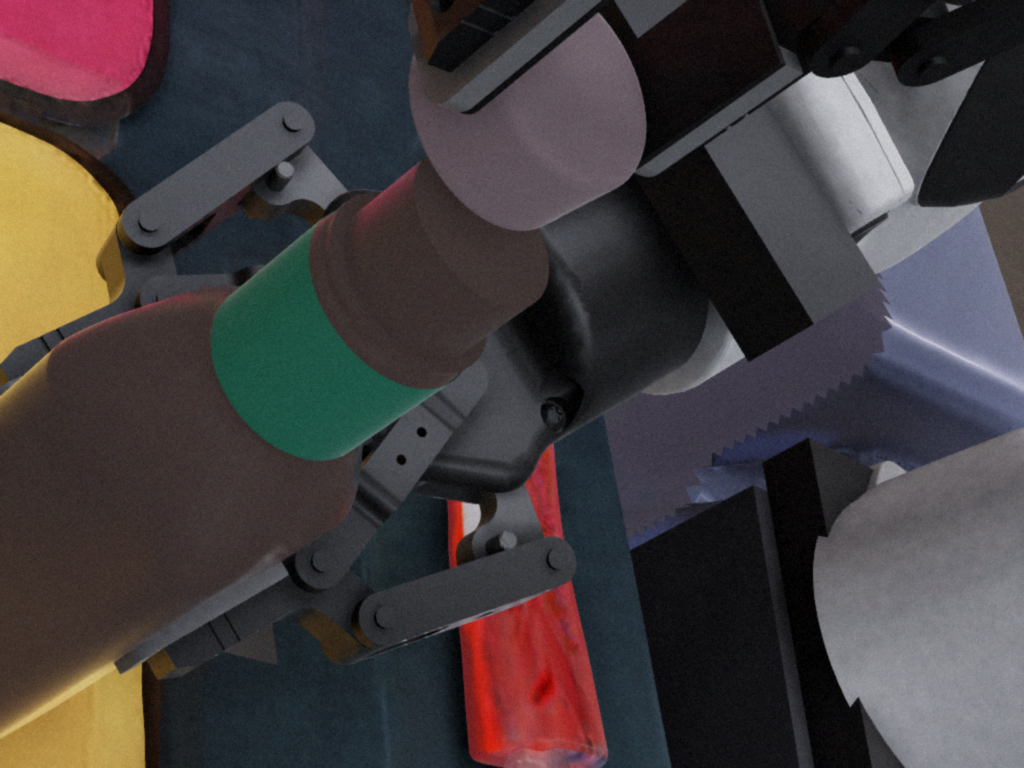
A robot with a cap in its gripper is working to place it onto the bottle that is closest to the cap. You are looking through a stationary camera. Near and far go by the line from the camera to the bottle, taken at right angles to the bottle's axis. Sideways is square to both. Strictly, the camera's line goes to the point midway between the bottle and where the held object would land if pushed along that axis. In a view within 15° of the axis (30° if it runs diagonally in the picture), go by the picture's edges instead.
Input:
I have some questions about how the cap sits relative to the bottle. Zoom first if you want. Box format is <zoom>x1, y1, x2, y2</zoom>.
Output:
<zoom>150, 0, 690, 540</zoom>
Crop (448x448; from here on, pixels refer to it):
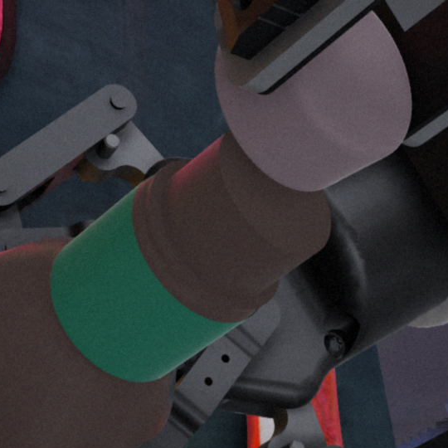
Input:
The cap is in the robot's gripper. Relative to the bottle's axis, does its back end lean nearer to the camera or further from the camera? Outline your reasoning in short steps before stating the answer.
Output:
Leading end at [283, 104]
20 mm back along its center line: [351, 66]
If it were straight, that would be at [348, 51]
The difference has a component of 5.2 px nearer to the camera
At about 2.35 px/mm, that's 5.2 / 2.35 = 2.2 mm
Its back end leans asin(2.2 / 20) = 6° that way, so its leading end points further from the camera
Answer: Nearer
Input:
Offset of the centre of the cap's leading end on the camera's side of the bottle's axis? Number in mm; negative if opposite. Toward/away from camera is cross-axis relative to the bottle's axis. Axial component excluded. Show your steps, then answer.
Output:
Leading end at [283, 104], bottle at [277, 188]
Gap along the axis ≈ 6.9 mm
Pushed straight on, it lands at [262, 122]
Its miss has a component of 28.3 px further from the camera
Scale that way ≈ 2.59 px/mm
Offset = 28.3 / 2.59 = 10.9 mm
Answer: -10.9
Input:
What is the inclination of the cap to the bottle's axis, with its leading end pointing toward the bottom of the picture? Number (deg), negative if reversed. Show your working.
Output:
Leading end at [283, 104]
20 mm back along its center line: [351, 66]
If it were straight, that would be at [348, 51]
The difference has a component of 13.7 px toward the bottom of the picture
At about 4.98 px/mm, that's 13.7 / 4.98 = 2.8 mm
Its back end leans asin(2.8 / 20) = 8° that way, so its leading end points toward the top of the picture
Answer: -8
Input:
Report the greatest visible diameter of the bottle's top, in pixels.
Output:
151
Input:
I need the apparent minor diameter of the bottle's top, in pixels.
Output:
83
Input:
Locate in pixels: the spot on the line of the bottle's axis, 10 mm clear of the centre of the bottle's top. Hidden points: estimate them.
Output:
[309, 164]
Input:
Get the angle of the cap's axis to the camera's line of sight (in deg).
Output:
52
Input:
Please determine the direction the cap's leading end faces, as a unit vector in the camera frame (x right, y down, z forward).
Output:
[-0.70, 0.28, 0.66]
